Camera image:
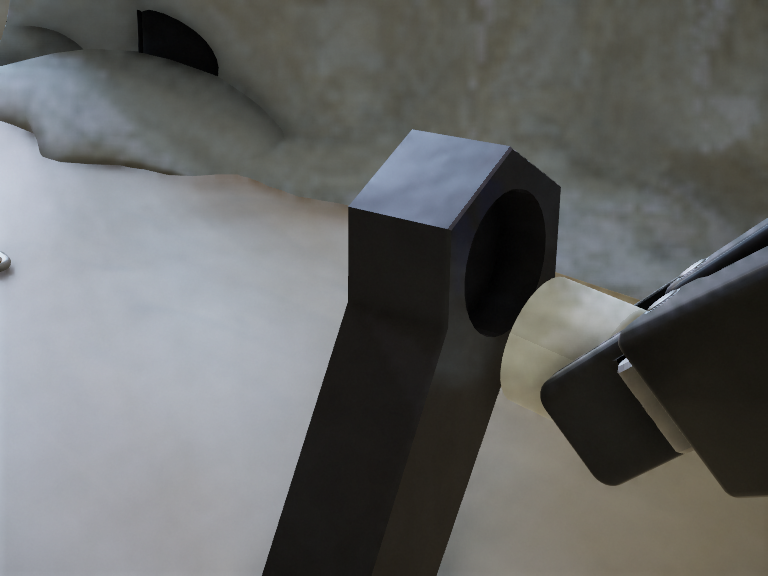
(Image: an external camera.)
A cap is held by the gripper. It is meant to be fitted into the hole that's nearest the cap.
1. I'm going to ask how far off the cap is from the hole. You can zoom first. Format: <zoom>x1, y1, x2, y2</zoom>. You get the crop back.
<zoom>340, 70, 760, 490</zoom>
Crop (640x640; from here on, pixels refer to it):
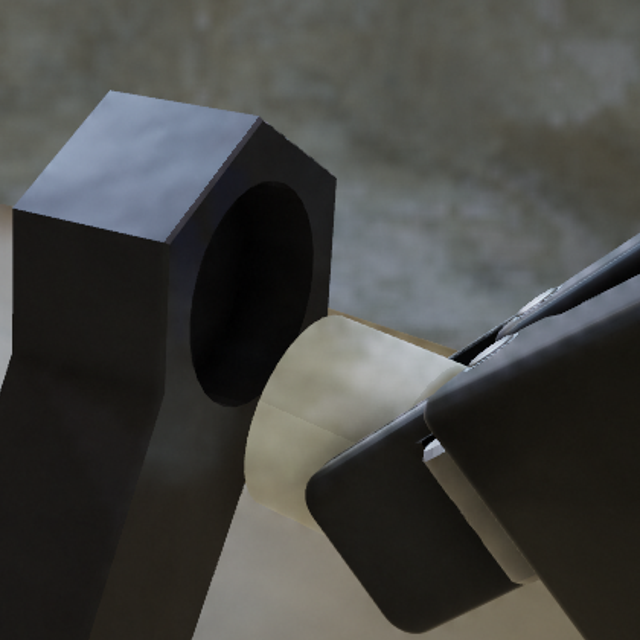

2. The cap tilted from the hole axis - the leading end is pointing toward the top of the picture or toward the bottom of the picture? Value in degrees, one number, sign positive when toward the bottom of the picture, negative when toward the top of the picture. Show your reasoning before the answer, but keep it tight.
Leading end at (303, 411)
10 mm back along its center line: (371, 441)
If it were straight, that would be at (373, 430)
The difference has a component of 10.8 px toward the bottom of the picture
At about 8.09 px/mm, that's 10.8 / 8.09 = 1.3 mm
Its tail end leans asin(1.3 / 10) = 7° that way, so its leading end points toward the top of the picture
So: -7

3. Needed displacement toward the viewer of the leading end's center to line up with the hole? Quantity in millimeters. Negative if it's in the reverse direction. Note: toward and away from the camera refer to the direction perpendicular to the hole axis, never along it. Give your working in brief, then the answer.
Leading end at (303, 411), hole at (254, 295)
Gap along the axis ≈ 9.9 mm
Pushed straight in, it lands at (236, 392)
Its miss has a component of 7.6 px away from the viewer
Scale that way ≈ 3.79 px/mm
Offset = 7.6 / 3.79 = 2.0 mm
So: 2.0

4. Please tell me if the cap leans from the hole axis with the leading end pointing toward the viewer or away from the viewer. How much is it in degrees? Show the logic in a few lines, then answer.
If it were straight, the cap would be seen about 63° from end-on
It's seen about 66° from end-on
Its tail end leans 66 - 63 = 3° away from the viewer, so its leading end points toward the viewer
So: 3 degrees toward

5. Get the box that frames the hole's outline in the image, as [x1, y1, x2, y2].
[189, 181, 313, 406]

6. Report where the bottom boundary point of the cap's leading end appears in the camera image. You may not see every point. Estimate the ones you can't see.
(265, 505)

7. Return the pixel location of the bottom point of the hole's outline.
(225, 407)

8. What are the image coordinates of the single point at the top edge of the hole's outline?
(283, 182)

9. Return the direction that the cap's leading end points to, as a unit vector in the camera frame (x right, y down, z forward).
[-0.77, -0.35, 0.53]
